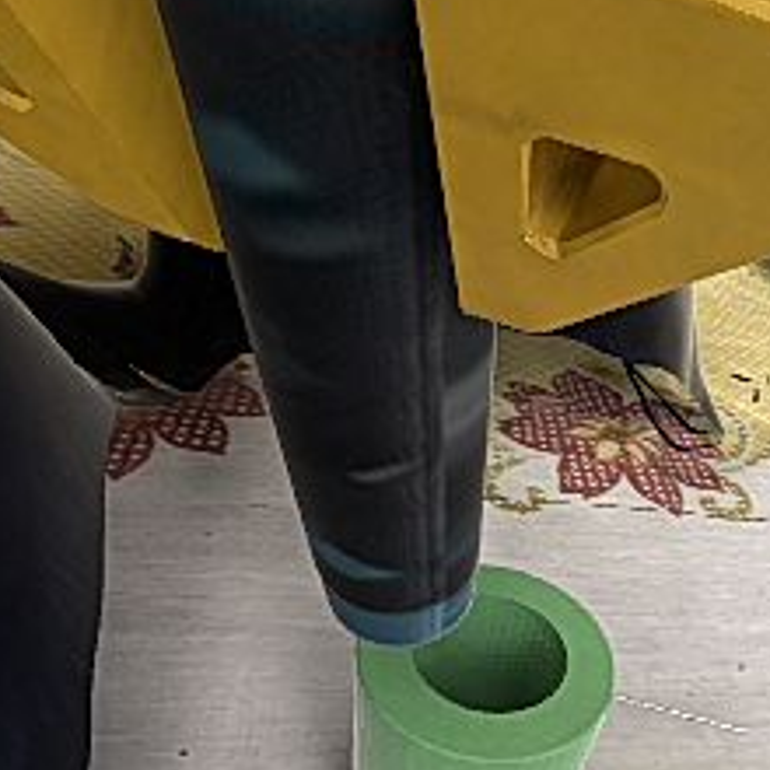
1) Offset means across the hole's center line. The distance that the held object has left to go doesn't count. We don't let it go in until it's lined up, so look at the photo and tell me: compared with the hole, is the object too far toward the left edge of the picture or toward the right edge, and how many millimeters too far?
Toward the left edge, 11 mm

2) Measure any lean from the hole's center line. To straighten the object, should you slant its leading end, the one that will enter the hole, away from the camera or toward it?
toward

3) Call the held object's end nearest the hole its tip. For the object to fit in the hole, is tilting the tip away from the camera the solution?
No

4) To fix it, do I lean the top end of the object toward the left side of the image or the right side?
Right side

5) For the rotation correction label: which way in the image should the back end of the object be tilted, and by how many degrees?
Right, 4°

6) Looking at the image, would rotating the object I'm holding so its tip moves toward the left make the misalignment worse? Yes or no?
No

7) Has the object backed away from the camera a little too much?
No
